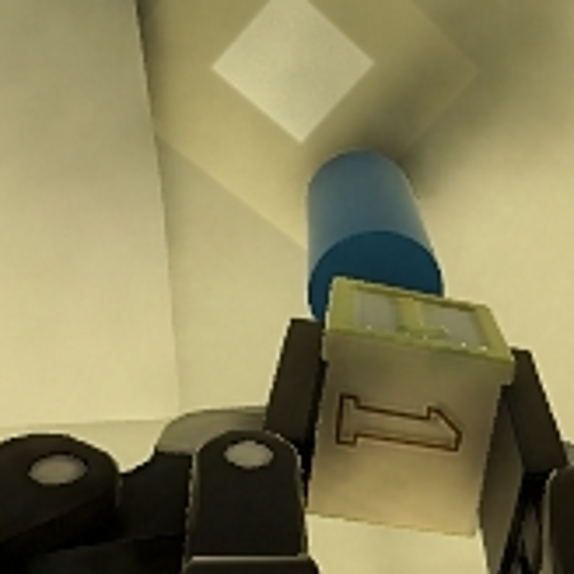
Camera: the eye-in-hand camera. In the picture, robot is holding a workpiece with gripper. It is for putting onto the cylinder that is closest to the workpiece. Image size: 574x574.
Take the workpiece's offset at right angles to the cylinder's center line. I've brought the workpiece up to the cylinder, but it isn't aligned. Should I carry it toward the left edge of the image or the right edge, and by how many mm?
The left edge, 1 mm

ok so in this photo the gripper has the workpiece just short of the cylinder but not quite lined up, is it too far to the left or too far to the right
too far to the right

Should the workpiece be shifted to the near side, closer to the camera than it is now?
Yes

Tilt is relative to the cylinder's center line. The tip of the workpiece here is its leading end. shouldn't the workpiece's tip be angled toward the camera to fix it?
yes

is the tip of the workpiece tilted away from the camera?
yes

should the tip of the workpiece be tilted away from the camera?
no
